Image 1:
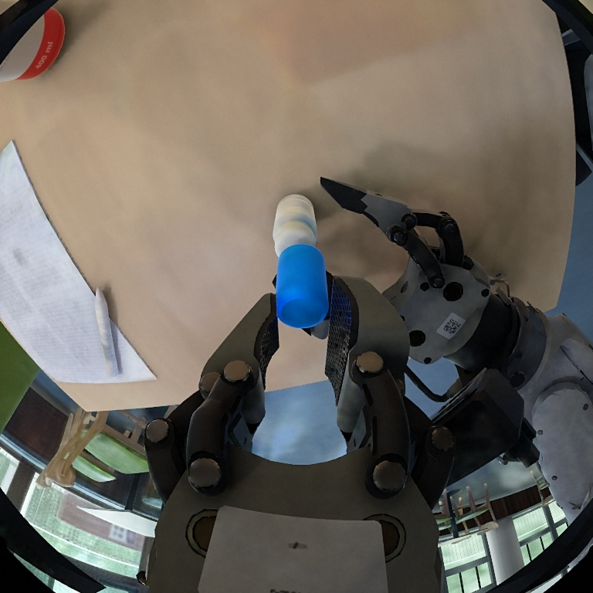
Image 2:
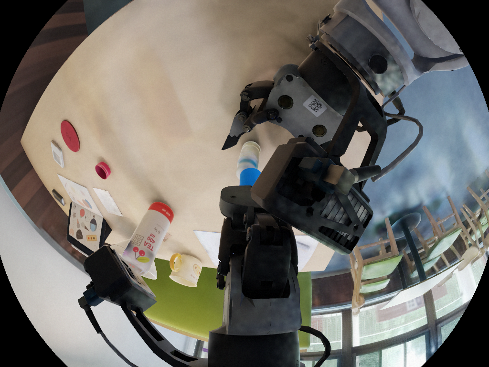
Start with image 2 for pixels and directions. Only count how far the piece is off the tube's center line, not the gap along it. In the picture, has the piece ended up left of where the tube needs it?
No
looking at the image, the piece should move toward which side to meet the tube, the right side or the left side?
the left side
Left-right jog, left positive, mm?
6 mm
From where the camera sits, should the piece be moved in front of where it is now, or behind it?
behind
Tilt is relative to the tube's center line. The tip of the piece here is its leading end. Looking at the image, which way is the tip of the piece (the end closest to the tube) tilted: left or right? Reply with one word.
left
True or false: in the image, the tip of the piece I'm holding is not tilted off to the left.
False
